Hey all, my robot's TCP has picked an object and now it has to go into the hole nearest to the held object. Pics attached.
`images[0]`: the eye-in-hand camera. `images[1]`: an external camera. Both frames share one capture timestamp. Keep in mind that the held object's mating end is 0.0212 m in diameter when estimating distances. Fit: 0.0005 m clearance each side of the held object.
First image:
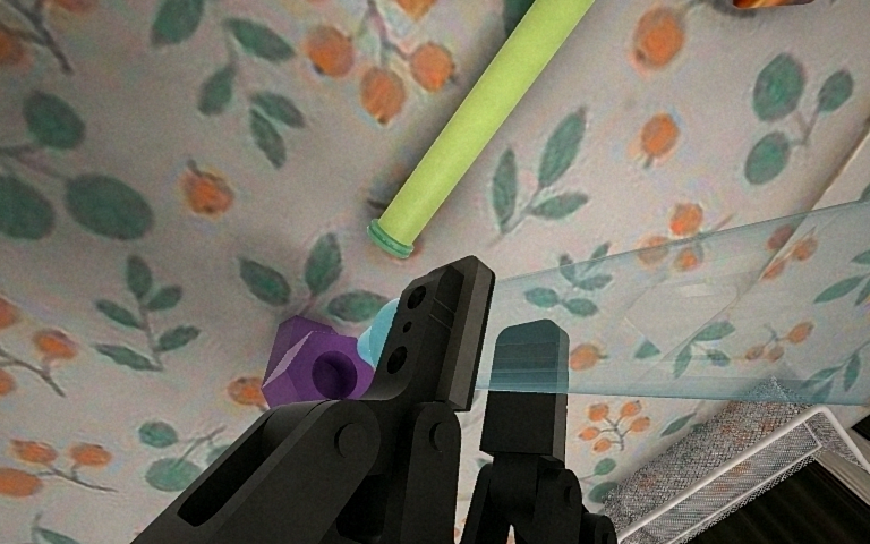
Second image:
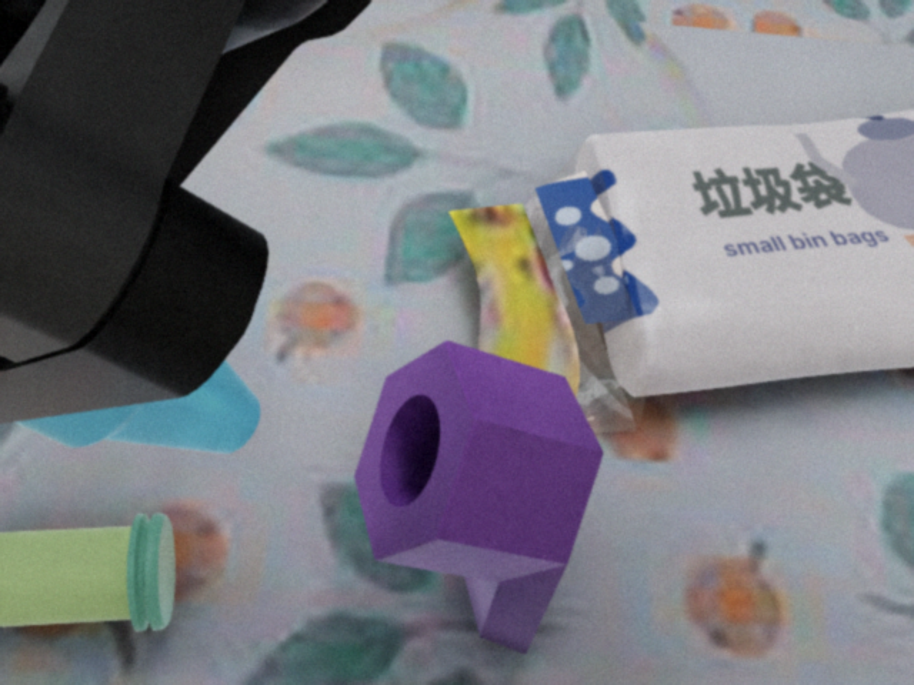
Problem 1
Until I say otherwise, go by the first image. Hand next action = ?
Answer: Swing the object's rear end 14.3° up in the image and 7.5° farther from the camera, pivoting on its leading end. Move the object 2.6 mm down in the image and 2.2 mm farther from the camera. Then guide it straight in.

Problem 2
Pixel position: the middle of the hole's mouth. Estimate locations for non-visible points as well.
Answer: [335, 374]

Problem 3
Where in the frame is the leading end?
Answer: [368, 346]

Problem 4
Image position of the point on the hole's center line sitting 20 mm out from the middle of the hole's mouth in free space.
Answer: [357, 361]

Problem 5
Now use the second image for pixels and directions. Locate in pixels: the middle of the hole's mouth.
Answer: [408, 450]

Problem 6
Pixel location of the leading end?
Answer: [242, 426]

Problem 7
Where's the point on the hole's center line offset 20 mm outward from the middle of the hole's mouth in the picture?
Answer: [316, 428]

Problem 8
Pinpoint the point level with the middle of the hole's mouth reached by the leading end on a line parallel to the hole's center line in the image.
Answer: [410, 465]

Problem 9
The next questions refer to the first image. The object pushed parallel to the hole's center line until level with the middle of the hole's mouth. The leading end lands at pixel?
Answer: [328, 372]
